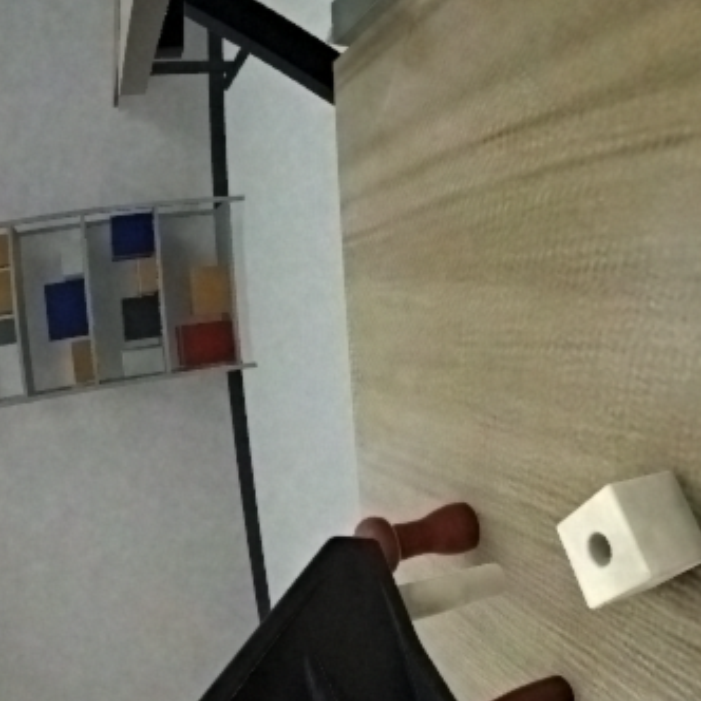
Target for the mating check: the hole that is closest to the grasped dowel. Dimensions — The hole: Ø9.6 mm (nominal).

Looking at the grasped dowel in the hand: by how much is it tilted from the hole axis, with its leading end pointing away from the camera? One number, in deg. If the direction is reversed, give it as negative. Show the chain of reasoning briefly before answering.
If it were straight, the grasped dowel would be seen about 60° from end-on
It's seen about 45° from end-on
Its rear end leans 60 - 45 = 15° towards the camera, so its leading end points away from the camera
Answer: 15
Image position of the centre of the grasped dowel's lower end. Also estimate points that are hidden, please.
[494, 579]
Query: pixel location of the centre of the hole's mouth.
[598, 550]
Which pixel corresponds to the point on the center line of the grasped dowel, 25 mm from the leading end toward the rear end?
[421, 599]
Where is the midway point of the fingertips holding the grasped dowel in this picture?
[341, 552]
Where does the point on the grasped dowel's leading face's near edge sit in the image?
[506, 576]
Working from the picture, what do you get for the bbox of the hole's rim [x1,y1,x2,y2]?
[586, 532, 610, 567]
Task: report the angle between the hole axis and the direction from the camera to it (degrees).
50°
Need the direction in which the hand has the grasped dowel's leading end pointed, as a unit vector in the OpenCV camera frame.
[0.79, -0.12, 0.60]
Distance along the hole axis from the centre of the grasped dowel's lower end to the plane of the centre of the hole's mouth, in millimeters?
36.1 mm
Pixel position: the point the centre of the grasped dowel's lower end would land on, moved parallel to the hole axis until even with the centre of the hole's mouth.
[597, 549]
